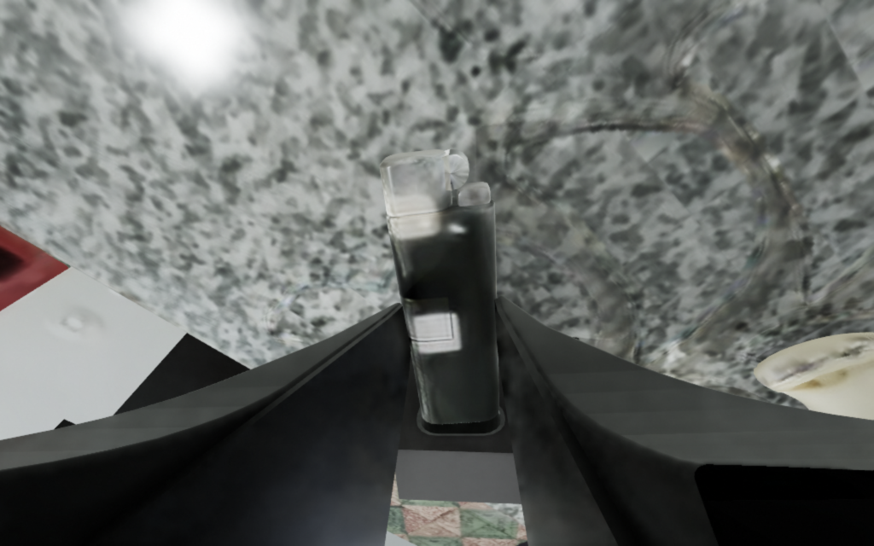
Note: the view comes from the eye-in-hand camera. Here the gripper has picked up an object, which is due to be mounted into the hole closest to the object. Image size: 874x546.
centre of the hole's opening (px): [460, 415]
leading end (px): [460, 409]
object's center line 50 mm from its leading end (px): [445, 269]
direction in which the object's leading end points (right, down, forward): [0.11, 0.87, 0.48]
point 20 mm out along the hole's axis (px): [461, 370]
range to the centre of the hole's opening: 13.4 cm
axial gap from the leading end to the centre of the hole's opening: 2.8 mm
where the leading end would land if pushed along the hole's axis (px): [460, 415]
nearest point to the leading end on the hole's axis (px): [460, 409]
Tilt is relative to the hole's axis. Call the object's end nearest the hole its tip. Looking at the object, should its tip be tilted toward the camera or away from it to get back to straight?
away
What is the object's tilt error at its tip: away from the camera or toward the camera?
The tip is off by 3° toward the camera.
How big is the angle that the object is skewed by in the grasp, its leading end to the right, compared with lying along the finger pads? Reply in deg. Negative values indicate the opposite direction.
-1
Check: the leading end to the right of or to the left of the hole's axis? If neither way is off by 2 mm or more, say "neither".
neither
